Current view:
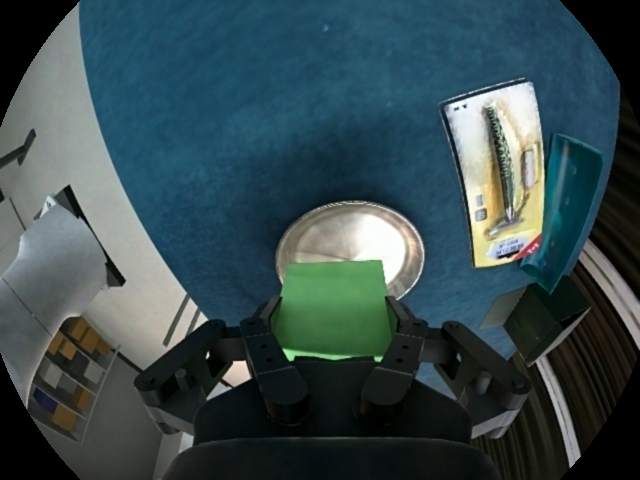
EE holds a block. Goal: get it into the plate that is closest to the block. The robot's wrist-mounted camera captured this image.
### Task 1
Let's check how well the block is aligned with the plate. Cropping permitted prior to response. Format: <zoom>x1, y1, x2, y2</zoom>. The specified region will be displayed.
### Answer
<zoom>150, 140, 430, 420</zoom>
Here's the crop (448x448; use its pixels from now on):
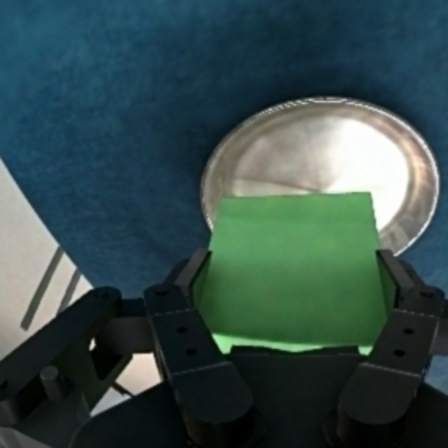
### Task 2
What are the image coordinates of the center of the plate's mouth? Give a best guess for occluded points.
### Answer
(321, 207)
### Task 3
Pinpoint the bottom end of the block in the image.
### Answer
(296, 239)
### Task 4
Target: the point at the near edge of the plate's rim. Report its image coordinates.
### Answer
(316, 103)
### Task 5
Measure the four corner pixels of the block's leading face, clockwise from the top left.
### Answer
(218, 195), (371, 190), (358, 273), (234, 277)
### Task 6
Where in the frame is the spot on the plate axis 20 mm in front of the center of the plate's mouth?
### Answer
(324, 233)
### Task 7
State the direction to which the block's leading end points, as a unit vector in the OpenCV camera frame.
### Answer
[0.02, -0.54, 0.84]
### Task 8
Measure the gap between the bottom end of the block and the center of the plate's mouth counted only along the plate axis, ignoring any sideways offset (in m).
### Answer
0.0268
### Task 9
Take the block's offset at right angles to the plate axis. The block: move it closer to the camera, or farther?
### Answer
Farther
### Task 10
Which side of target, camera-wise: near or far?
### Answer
Near.
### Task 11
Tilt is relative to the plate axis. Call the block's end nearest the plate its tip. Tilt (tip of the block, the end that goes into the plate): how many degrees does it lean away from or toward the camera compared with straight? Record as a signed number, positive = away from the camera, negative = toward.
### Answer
3°
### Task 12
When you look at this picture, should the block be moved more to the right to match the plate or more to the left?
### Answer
right
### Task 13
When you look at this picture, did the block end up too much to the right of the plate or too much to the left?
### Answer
left
